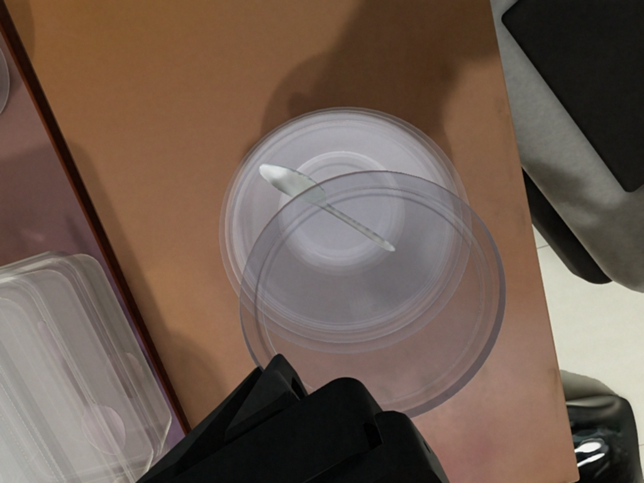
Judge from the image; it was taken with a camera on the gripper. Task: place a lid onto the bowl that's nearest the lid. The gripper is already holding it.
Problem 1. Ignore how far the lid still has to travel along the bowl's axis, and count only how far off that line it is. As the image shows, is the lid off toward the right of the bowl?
Yes

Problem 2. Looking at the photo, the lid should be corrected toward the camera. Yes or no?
Yes

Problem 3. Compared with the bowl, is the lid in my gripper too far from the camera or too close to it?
It's too far from the camera.

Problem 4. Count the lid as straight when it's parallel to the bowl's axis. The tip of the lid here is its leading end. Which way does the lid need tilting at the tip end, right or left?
Right

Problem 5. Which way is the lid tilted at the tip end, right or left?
Left

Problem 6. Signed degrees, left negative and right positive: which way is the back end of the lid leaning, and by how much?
+5°
